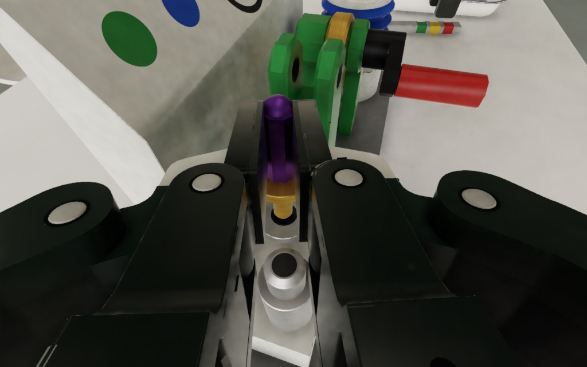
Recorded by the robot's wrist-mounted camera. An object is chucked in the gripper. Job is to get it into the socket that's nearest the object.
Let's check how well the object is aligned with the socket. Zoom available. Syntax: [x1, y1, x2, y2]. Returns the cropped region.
[230, 150, 340, 260]
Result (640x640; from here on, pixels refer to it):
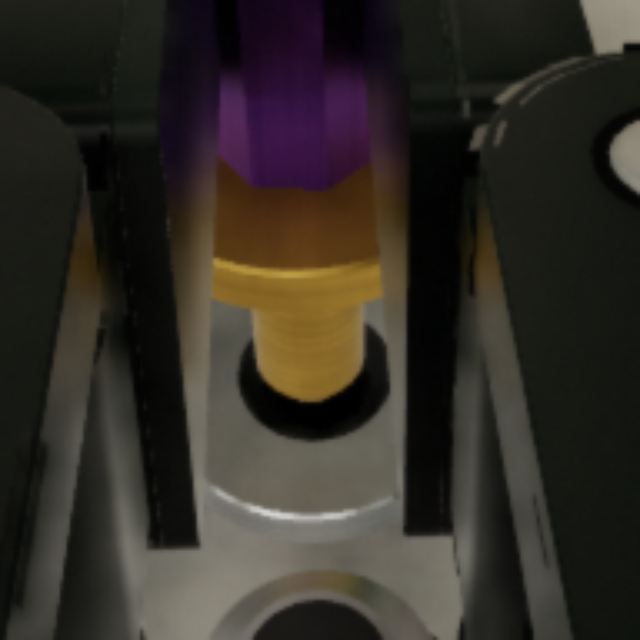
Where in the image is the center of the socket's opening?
(315, 372)
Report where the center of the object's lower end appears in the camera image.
(311, 376)
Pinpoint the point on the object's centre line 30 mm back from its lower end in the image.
(297, 99)
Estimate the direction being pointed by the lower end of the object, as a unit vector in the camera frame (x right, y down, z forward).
[0.00, 0.65, 0.76]
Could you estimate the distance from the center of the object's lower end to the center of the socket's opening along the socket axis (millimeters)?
8.2 mm
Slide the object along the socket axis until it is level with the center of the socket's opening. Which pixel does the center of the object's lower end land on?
(316, 431)
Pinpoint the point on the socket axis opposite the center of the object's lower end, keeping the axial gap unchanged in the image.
(310, 315)
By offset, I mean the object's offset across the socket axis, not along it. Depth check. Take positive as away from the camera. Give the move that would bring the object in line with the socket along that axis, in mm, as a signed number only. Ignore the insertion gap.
+5.4
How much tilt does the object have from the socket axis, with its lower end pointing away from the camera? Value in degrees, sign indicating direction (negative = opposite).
-2
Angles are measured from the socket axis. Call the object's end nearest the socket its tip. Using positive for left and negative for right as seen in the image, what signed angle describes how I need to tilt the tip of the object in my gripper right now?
-2°
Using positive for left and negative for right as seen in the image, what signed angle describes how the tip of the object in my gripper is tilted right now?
2°
